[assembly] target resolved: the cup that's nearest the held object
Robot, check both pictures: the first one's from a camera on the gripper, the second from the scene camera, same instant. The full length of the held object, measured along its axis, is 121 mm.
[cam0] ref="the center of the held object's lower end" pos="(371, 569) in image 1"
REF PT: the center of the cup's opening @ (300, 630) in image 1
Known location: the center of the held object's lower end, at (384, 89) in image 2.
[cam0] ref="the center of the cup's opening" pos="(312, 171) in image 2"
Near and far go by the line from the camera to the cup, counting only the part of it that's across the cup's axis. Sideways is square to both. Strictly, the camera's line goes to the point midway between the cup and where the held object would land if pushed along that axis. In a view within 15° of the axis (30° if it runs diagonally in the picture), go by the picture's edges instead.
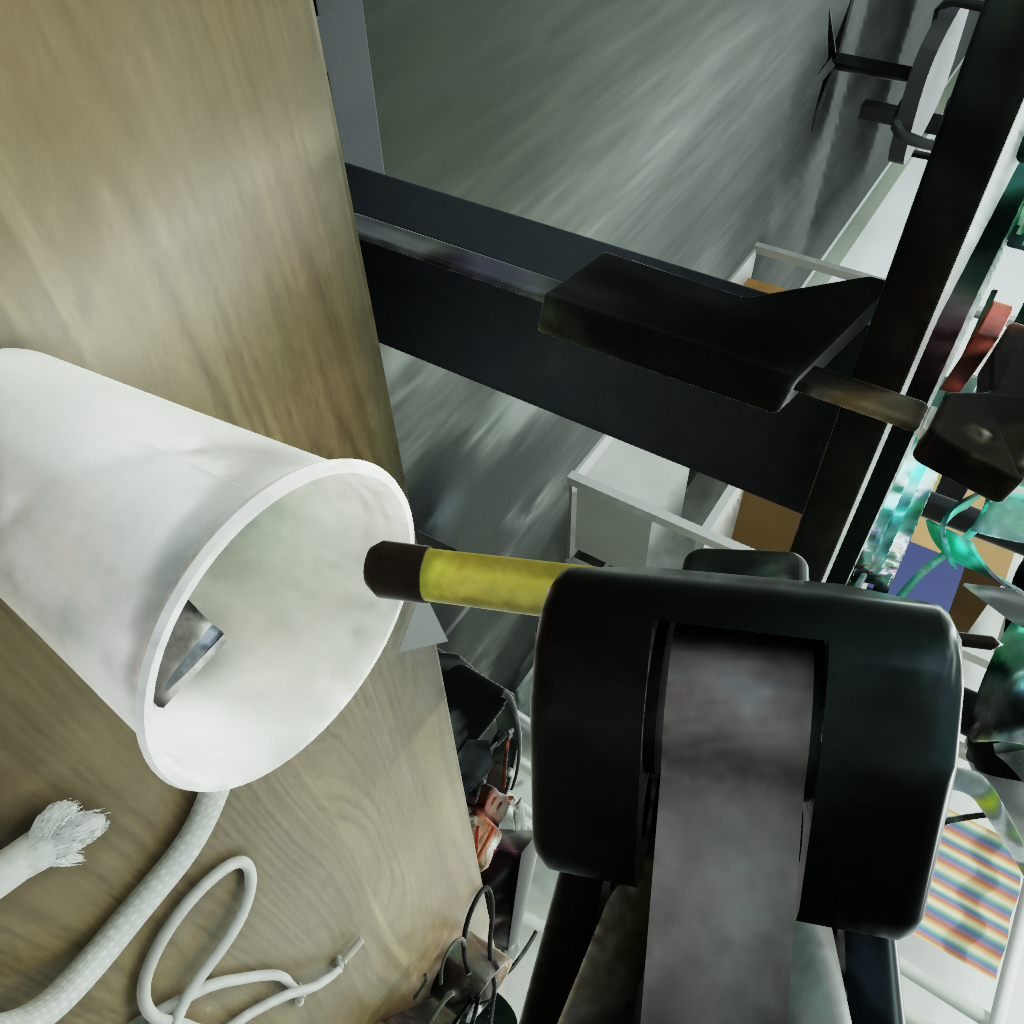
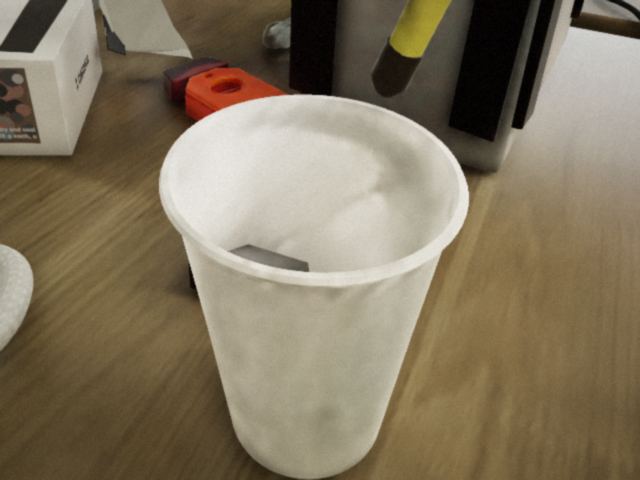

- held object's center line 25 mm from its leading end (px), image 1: (481, 585)
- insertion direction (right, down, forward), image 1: [-0.84, -0.39, 0.37]
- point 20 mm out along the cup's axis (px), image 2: (316, 107)
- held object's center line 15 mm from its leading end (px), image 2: (407, 42)
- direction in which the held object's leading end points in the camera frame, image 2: [-0.36, 0.71, 0.61]
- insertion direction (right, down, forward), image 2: [-0.05, 0.79, 0.62]
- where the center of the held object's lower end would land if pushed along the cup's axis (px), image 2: (378, 142)
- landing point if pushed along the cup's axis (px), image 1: (309, 536)
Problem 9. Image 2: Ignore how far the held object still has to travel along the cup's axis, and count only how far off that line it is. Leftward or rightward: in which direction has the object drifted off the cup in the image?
Rightward
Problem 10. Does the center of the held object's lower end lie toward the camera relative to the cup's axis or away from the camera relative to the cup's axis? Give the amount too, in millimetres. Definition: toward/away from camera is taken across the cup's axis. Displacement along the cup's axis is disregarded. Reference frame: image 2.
away, 19.2 mm
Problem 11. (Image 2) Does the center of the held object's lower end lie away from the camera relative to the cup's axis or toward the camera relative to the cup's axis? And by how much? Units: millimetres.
away, 19.2 mm
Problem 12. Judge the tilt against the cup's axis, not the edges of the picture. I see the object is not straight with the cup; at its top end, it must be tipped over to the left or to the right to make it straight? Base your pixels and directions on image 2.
It must be tipped to the left.
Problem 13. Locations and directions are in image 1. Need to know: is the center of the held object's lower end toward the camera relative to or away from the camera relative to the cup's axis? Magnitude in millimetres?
toward, 17.7 mm
